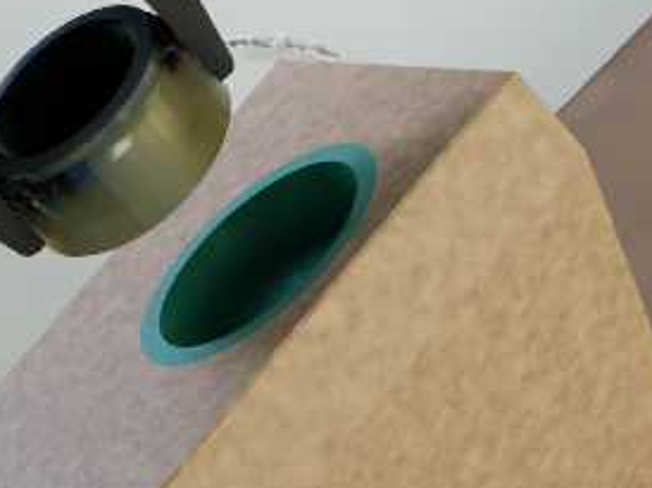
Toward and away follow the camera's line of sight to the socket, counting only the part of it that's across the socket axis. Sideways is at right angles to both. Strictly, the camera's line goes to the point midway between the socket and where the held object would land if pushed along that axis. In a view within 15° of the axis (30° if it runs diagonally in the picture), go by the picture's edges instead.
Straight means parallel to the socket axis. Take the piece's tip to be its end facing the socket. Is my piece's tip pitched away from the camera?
Yes.

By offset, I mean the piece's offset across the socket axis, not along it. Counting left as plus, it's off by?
4 mm

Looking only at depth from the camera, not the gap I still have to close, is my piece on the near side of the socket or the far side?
It's on the far side.
